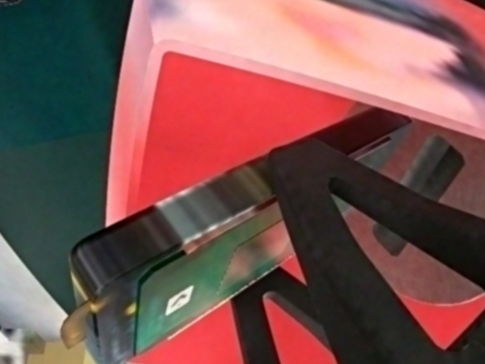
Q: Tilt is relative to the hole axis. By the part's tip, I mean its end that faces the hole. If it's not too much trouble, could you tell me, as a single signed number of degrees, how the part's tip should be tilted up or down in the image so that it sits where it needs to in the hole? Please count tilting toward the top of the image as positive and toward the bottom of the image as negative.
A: -7°
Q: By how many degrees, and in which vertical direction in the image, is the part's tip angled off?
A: 7° up
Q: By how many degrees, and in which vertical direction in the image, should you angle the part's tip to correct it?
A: 7° down
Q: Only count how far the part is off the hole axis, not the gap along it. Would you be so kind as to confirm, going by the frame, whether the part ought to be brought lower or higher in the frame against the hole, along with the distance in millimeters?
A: Lower, 20.0 mm
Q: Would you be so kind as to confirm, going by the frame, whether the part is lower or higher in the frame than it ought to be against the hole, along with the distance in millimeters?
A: Higher, 20.0 mm
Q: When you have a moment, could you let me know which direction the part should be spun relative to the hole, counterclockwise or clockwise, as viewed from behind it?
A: Counterclockwise
